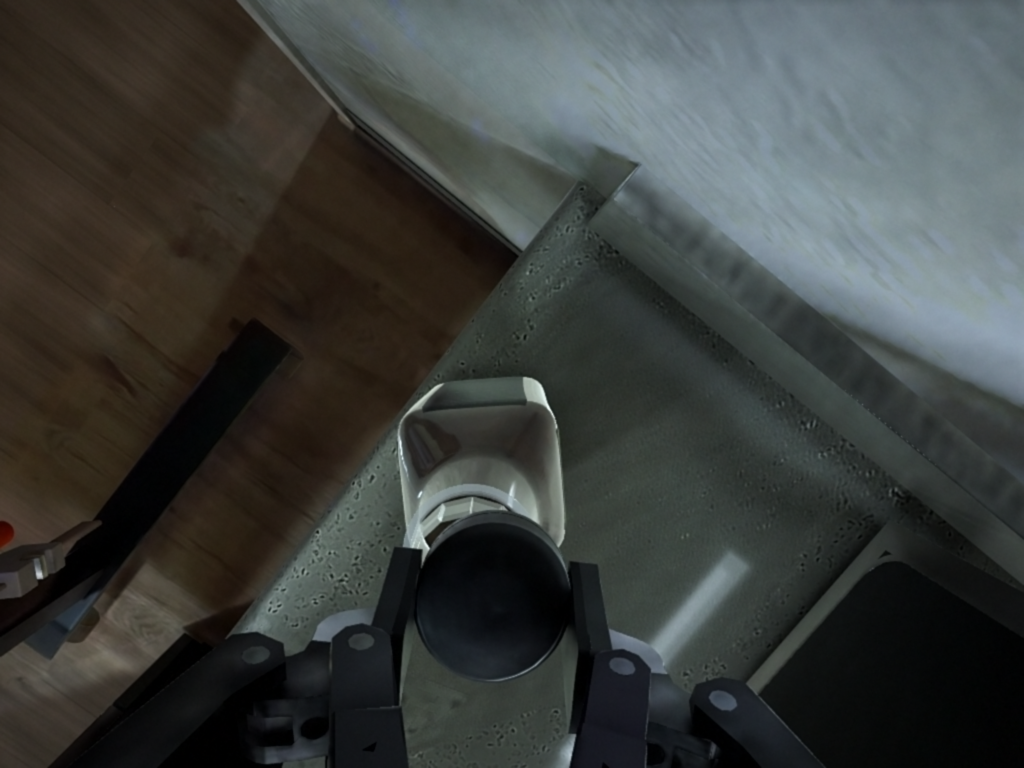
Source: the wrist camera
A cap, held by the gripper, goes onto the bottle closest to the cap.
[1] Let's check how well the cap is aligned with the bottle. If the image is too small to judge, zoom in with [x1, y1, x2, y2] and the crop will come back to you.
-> [390, 478, 680, 768]
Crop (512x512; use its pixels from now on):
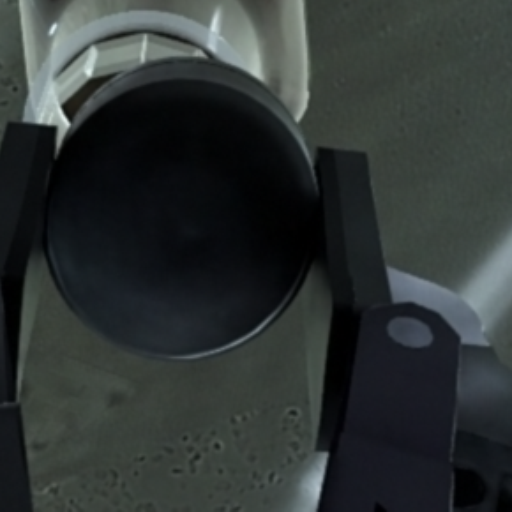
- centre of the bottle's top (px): (139, 167)
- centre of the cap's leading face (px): (182, 186)
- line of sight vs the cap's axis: 15.8°
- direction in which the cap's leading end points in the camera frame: [-0.02, -0.01, 1.00]
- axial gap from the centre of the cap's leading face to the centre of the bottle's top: 3.3 mm
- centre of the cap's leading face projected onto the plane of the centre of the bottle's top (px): (183, 178)
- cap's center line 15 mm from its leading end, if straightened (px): (180, 228)
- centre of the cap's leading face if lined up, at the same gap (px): (138, 175)

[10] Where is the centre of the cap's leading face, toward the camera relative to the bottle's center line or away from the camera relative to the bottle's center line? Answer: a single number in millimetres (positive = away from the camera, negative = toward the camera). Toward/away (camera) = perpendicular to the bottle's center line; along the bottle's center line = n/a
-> 1.2

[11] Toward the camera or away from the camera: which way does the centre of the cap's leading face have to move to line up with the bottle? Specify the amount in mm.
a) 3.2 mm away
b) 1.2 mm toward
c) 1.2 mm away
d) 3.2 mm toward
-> b

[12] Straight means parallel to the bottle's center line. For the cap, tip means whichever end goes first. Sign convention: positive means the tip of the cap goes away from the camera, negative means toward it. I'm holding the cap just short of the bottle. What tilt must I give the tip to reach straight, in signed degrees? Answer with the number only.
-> -5.4
